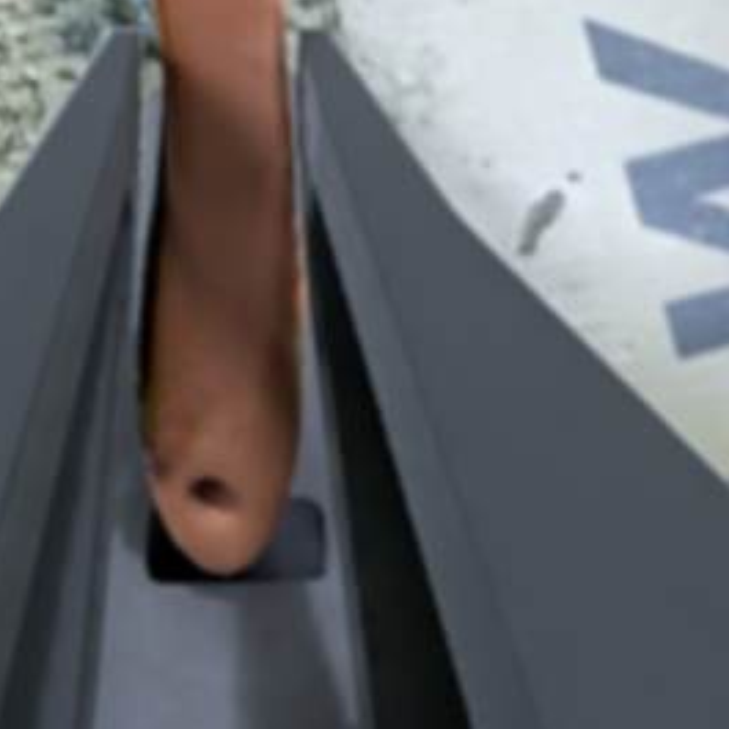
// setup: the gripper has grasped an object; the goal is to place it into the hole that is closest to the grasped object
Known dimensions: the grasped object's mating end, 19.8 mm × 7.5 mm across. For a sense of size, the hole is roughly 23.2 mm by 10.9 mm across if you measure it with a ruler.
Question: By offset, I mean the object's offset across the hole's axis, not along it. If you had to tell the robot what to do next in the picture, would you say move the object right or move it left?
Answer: I'd say move it right.
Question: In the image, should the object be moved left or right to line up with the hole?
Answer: Right
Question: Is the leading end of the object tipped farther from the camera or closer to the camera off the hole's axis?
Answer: farther
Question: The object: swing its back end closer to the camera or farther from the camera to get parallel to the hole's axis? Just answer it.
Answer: farther
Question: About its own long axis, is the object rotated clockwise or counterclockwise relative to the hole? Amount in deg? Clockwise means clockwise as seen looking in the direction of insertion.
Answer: 13° clockwise
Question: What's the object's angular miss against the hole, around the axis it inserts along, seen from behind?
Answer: 13 degrees clockwise
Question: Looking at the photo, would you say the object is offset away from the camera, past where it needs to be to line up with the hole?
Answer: No
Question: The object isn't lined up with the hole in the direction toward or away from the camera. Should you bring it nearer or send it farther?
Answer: Farther
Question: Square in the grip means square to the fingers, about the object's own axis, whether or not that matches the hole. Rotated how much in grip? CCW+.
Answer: -12°
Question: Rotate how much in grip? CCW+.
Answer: +12°
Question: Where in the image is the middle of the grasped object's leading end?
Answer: [220, 545]
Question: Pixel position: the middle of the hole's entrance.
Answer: [236, 538]
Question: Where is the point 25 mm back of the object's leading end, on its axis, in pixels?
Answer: [218, 373]
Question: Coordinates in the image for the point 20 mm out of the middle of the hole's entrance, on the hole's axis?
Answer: [233, 383]
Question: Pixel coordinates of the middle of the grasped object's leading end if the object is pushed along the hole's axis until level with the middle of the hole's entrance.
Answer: [221, 581]
